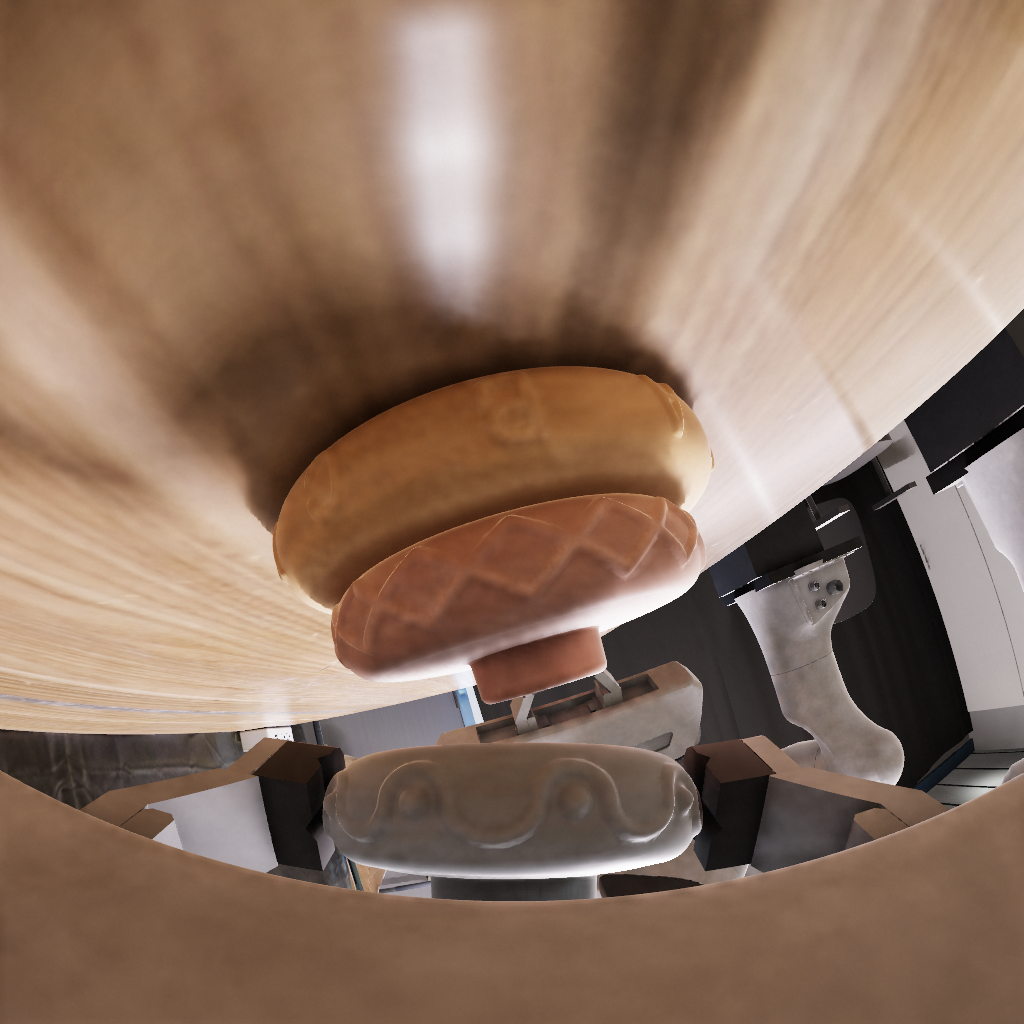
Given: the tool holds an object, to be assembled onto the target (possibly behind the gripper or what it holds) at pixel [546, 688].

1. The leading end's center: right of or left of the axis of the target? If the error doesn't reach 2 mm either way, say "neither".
left
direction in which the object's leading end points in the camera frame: [-0.01, -0.77, 0.64]
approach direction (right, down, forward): [-0.27, -0.90, 0.34]

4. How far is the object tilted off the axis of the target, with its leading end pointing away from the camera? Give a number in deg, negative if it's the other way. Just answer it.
20

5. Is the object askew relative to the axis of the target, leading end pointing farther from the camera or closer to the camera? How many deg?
farther, 20°
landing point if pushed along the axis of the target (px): x=492, y=704

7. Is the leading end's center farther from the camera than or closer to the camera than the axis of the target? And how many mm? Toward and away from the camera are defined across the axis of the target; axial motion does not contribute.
Hard to tell from this view: somewhere between 17.0 mm closer and 1.0 mm closer. I'd look again from closer, or from another side.

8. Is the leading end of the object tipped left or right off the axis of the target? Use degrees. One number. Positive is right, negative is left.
14
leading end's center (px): x=512, y=775
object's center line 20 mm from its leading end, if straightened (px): x=544, y=876
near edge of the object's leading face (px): x=508, y=736
